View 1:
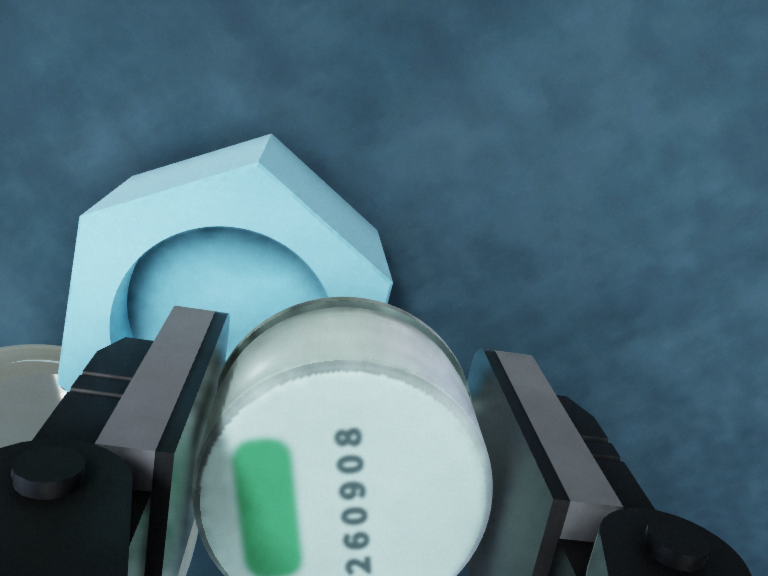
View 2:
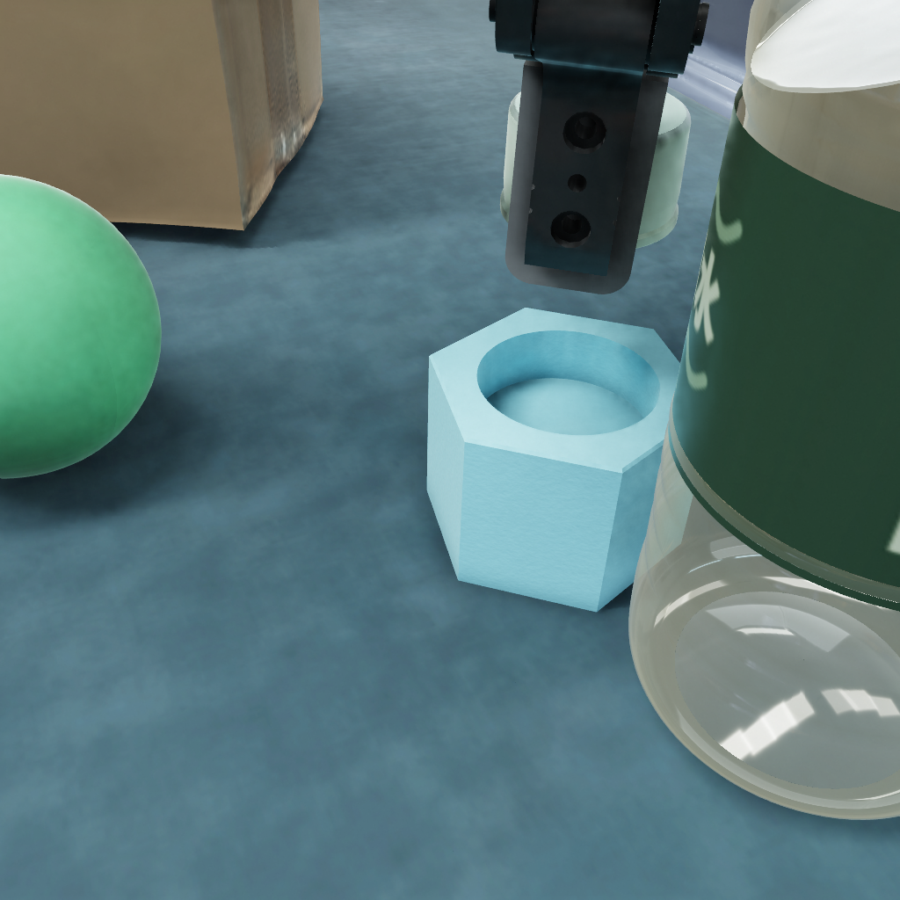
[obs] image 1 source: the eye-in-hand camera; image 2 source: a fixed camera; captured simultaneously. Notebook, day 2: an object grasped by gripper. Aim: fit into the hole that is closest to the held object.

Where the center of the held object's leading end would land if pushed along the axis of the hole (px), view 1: (337, 343)
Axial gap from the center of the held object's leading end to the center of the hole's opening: 2.67 cm
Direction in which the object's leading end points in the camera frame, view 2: [-0.02, 0.77, 0.64]
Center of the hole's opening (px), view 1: (223, 334)
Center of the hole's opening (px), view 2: (568, 378)
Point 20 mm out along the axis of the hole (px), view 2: (579, 288)
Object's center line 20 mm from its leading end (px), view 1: (344, 503)
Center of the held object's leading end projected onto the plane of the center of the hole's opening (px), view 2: (572, 330)
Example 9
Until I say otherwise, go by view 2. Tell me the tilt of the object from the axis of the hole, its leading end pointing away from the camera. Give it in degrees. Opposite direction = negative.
1
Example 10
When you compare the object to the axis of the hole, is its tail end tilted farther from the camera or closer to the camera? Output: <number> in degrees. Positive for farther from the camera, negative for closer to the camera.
-1
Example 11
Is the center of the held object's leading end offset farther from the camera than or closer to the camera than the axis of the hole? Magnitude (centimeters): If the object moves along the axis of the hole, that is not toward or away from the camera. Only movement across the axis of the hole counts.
Farther, 1.83 cm
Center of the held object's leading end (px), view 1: (342, 418)
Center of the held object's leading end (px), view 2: (587, 210)
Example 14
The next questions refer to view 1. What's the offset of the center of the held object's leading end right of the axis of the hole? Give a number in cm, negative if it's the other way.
1.83
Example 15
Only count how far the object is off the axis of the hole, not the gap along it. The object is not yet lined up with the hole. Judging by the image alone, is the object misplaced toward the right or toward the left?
Toward the right
